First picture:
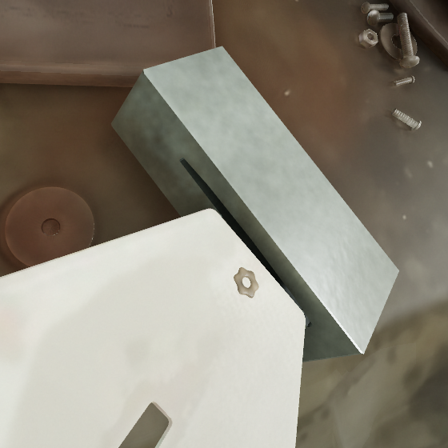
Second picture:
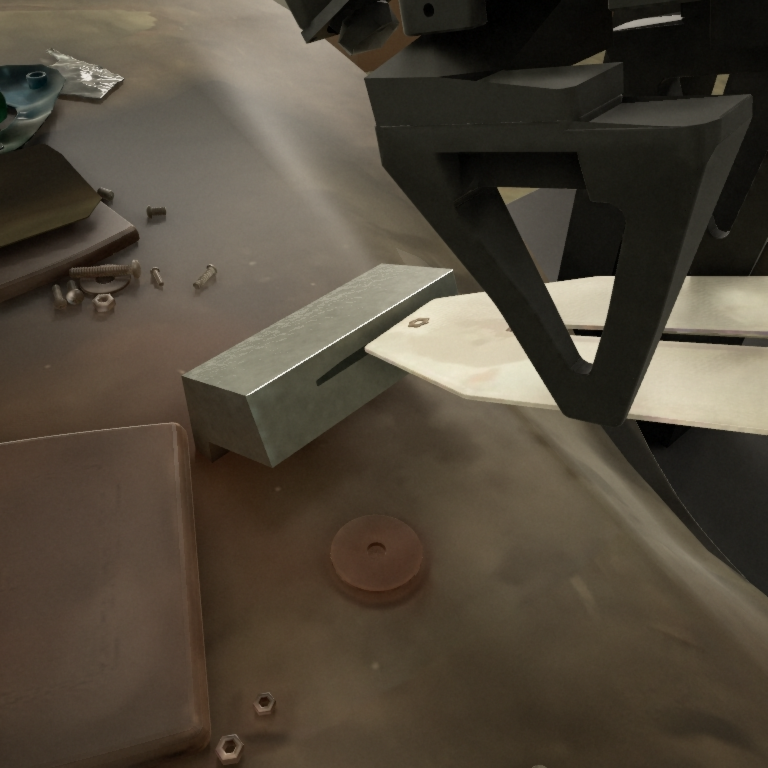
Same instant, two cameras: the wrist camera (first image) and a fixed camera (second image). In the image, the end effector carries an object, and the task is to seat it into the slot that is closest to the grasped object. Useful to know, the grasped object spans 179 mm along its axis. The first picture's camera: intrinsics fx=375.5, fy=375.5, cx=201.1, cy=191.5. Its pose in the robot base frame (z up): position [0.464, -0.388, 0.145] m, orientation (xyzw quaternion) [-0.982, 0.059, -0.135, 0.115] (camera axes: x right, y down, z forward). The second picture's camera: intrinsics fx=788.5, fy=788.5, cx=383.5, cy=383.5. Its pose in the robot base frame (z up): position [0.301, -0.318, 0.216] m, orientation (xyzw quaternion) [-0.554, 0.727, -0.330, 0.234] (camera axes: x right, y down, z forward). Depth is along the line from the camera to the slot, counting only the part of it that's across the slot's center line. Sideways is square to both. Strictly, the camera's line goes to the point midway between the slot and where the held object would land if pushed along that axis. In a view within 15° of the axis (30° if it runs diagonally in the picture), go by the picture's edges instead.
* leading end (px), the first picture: (257, 258)
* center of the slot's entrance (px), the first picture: (246, 240)
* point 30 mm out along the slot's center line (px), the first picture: (180, 306)
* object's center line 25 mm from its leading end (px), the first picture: (213, 326)
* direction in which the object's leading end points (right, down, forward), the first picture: [0.50, -0.49, 0.71]
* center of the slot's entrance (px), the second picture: (381, 340)
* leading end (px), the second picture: (396, 324)
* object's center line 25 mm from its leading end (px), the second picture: (454, 325)
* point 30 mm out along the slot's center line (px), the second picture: (444, 351)
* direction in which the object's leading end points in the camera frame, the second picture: [-0.74, -0.06, 0.67]
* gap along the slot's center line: 4.9 mm
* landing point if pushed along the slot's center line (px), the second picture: (387, 323)
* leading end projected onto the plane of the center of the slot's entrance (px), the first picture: (266, 248)

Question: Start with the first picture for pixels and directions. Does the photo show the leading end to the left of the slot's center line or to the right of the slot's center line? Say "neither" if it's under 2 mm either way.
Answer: right

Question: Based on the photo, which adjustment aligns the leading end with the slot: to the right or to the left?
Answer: left

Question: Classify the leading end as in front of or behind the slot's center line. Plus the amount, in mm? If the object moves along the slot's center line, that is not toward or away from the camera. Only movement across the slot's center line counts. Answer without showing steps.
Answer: in front, 3.3 mm
